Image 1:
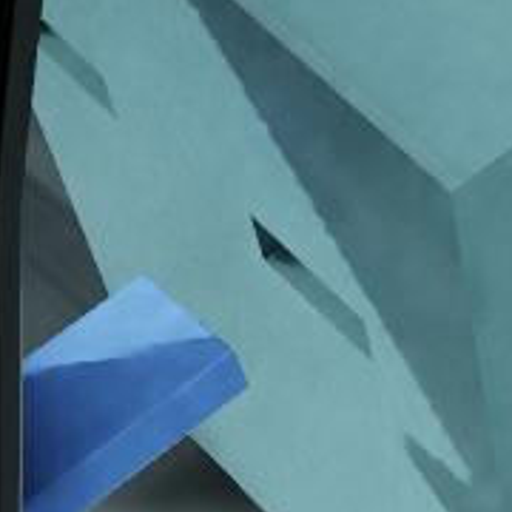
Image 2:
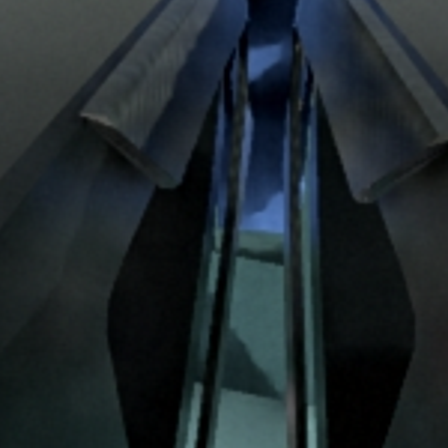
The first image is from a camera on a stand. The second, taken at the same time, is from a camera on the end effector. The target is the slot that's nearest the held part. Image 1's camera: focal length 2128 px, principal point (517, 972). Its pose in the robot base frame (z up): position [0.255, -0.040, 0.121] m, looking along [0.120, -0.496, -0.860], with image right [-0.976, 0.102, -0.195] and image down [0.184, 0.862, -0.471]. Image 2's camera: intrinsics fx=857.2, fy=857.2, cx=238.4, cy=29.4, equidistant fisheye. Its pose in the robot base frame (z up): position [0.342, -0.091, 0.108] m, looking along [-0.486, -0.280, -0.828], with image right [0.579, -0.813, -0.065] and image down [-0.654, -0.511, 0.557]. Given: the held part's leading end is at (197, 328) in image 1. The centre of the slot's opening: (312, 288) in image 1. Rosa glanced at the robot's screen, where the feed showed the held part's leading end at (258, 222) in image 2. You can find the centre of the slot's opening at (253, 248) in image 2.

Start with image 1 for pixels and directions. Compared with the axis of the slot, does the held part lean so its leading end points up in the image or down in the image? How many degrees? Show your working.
Leading end at (197, 328)
10 mm back along its center line: (55, 432)
If it were straight, that would be at (56, 433)
The difference has a component of 0.8 px up in the image
At about 19.1 px/mm, that's 0.8 / 19.1 = 0.0 mm
Its tail end leans asin(0.0 / 10) = 0° that way
Answer: 0°
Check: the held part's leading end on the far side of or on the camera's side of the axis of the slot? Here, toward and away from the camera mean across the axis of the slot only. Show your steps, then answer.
Image 1: leading end at (197, 328), slot at (312, 288)
Image 2: leading end at (258, 222), slot at (253, 248)
Let g be the gap along the axis, d the offset away from image 1's camera, and s the offset downward in image 1
s ≈ -2.0 mm
In image 1 it looks 6.5 mm out along the axis: 0.96 g + 0.29 d = 6.5
In image 2 it looks 0.4 mm across the axis (right is positive): 0.74 d - 0.68 s = 0.4
Solving: g = 7.2 mm, d = -1.3 mm
Answer: camera's side
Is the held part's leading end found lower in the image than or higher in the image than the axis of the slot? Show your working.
Leading end at (197, 328), slot at (312, 288)
Gap along the axis ≈ 7.2 mm
Pushed straight in, it lands at (296, 255)
Its miss has a component of 36.1 px up in the image
Scale that way ≈ 18.44 px/mm
Offset = 36.1 / 18.44 = 2.0 mm
Answer: higher
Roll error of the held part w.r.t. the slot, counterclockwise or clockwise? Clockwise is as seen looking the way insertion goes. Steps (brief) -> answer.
Across its leading end, its midline runs from (189, 308) to (206, 348)
Matched to the slot, that would run from (191, 311) to (203, 345)
So it's rolled about 11° counterclockwise
Answer: counterclockwise
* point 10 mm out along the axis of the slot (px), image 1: (175, 390)
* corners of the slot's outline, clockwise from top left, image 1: (249, 213), (364, 320), (374, 364), (263, 258)
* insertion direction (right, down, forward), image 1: [0.76, -0.63, 0.17]
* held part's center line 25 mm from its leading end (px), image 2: (268, 50)
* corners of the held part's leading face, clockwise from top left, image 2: (219, 211), (298, 215), (298, 233), (217, 230)
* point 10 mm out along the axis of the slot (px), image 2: (257, 191)
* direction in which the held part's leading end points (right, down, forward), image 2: [-0.02, 0.82, 0.57]
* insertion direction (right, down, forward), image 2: [-0.03, 0.83, 0.56]
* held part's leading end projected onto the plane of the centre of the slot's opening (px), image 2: (256, 262)
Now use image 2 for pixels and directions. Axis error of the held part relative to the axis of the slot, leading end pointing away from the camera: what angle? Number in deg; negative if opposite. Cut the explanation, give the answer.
1
